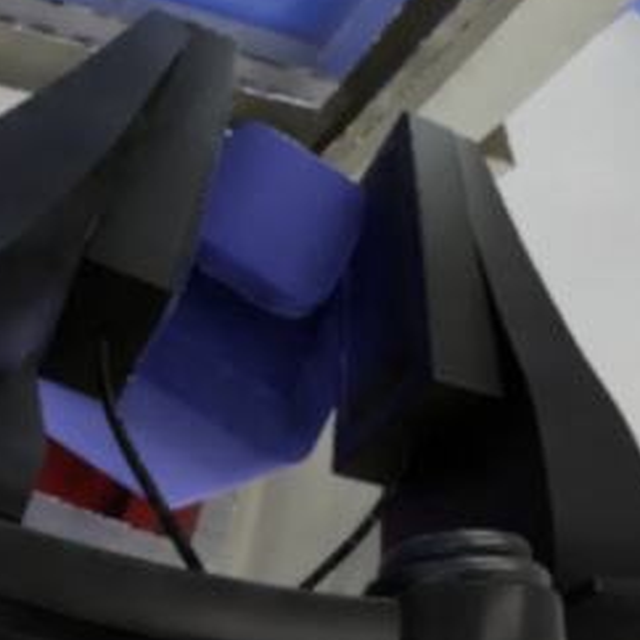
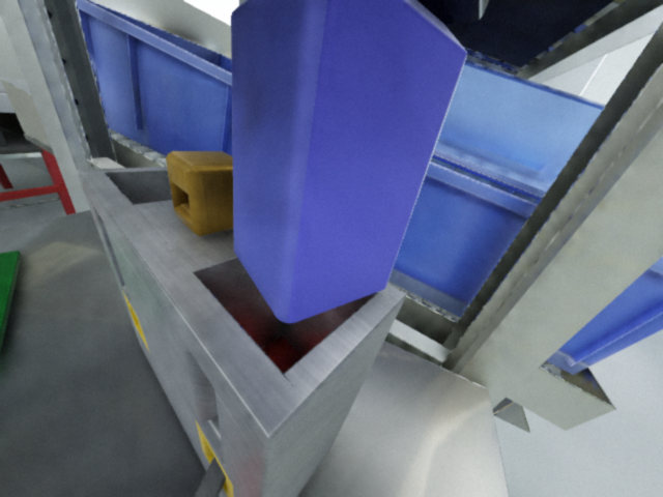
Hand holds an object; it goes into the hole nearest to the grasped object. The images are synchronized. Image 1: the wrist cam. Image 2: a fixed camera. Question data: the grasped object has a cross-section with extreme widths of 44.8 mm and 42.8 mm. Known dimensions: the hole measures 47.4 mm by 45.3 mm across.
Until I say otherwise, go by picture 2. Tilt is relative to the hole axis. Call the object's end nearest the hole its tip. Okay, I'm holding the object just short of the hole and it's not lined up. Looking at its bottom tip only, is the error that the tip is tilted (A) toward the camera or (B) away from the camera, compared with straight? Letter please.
A

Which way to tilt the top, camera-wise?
Toward the camera.

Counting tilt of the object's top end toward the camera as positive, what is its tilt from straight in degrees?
-5°

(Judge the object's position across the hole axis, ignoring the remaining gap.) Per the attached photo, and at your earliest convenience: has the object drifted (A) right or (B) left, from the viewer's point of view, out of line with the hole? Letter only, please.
A

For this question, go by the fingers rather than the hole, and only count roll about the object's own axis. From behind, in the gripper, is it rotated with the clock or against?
with

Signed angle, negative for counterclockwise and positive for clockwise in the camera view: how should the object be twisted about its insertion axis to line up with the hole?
-14°

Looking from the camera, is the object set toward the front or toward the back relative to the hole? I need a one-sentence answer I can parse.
It is set toward the back.
